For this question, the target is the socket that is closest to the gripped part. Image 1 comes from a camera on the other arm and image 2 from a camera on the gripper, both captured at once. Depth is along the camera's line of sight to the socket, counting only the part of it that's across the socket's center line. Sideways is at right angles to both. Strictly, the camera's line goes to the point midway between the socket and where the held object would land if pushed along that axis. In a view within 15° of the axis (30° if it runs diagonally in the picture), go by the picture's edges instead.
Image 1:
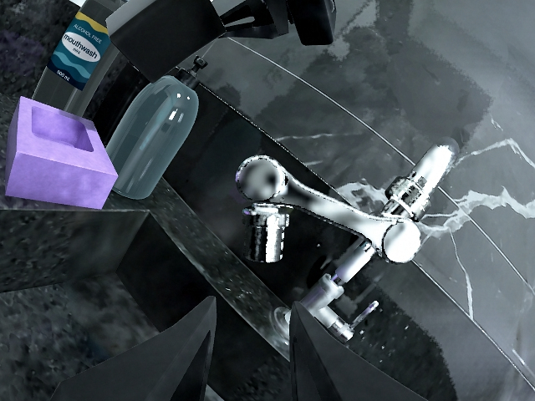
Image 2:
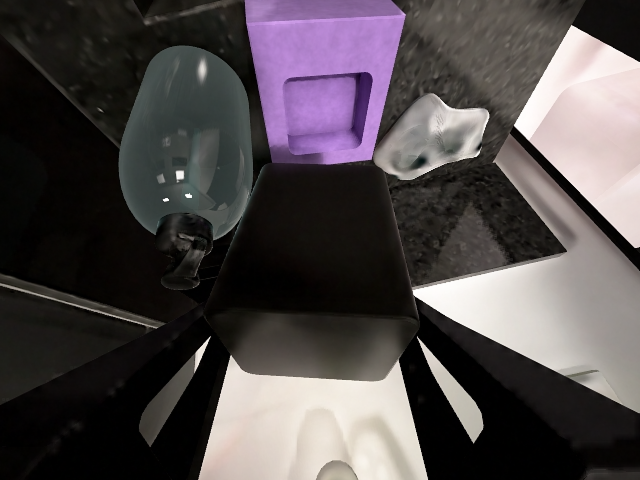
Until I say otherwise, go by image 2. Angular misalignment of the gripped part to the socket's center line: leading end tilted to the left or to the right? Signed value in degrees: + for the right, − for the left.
10
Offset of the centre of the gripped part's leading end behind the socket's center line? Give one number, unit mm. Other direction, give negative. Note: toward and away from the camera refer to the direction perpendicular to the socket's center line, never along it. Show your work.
Image 2: leading end at (322, 212), socket at (327, 118)
Image 1: leading end at (128, 50), socket at (61, 127)
Let g be the gap along the axis, d the offset away from image 2's camera, and s the offset to the right in image 2
s ≈ -21.8 mm
In image 2 it looks 48.0 mm out along the axis: 0.56 g + 0.83 d + 0.07 s = 48.0
In image 1 it looks 92.5 mm out along the axis: 0.93 g + 0.32 d - 0.2 s = 92.5
Solving: g = 96.7 mm, d = -5.6 mm
Final answer: -5.6
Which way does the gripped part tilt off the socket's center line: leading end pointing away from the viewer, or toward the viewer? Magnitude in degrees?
Away, 15°
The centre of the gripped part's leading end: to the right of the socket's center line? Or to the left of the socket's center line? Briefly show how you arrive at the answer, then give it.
Leading end at (322, 212), socket at (327, 118)
Gap along the axis ≈ 97.3 mm
Pushed straight in, it lands at (300, 120)
Its miss has a component of 26.4 px to the left
Scale that way ≈ 1.21 px/mm
Offset = 26.4 / 1.21 = 21.8 mm
Final answer: Left
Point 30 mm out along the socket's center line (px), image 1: (73, 101)
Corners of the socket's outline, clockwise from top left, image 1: (31, 104), (83, 122), (95, 153), (31, 135)
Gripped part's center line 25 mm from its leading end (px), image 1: (148, 34)
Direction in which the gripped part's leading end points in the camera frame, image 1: [-0.82, 0.57, 0.07]
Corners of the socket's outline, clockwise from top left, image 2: (281, 78), (374, 71), (360, 148), (289, 155)
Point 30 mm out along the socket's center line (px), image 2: (334, 141)
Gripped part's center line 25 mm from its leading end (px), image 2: (320, 241)
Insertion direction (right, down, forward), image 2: [-0.18, -0.83, 0.52]
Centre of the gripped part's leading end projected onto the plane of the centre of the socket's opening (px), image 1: (79, 133)
